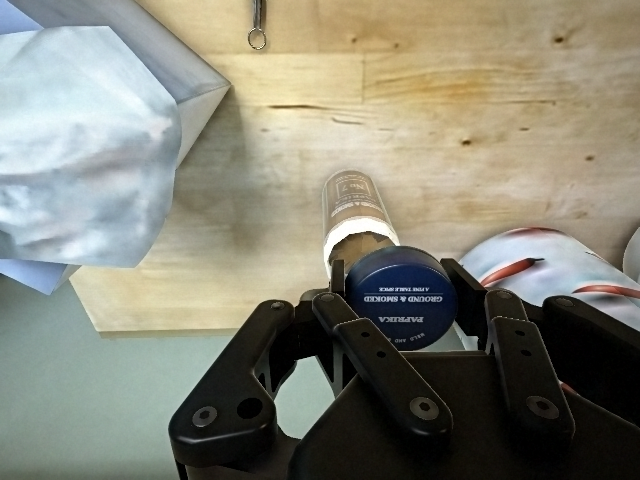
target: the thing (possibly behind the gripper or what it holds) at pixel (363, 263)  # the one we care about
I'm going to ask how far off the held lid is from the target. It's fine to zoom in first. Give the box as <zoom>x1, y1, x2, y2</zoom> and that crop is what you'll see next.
<zoom>290, 150, 510, 370</zoom>
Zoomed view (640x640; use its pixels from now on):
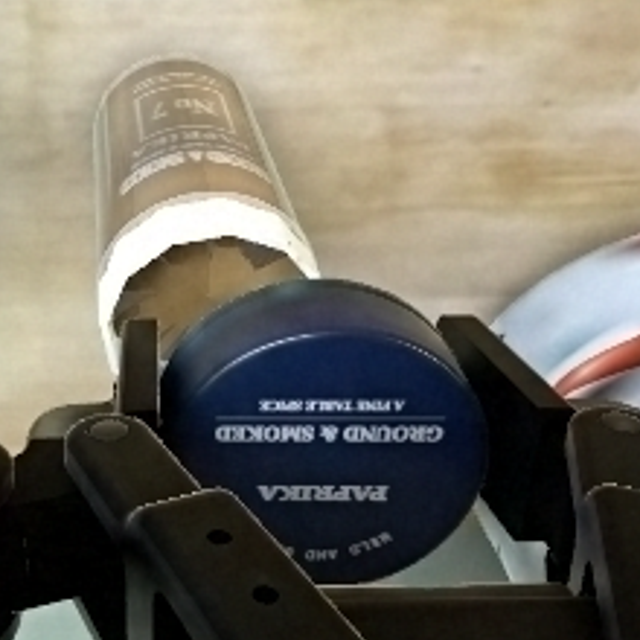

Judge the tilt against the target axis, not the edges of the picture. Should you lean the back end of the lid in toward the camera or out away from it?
away

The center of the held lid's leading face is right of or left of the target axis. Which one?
right

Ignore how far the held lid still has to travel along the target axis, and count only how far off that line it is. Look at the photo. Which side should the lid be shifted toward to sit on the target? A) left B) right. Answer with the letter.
A
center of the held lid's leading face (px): (305, 413)
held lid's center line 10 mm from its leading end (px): (316, 448)
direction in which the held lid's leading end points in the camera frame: [0.03, -0.42, 0.91]
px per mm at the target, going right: 5.0

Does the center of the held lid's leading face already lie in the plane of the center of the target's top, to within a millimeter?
no
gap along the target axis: 29 mm
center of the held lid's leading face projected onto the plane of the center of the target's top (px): (273, 317)
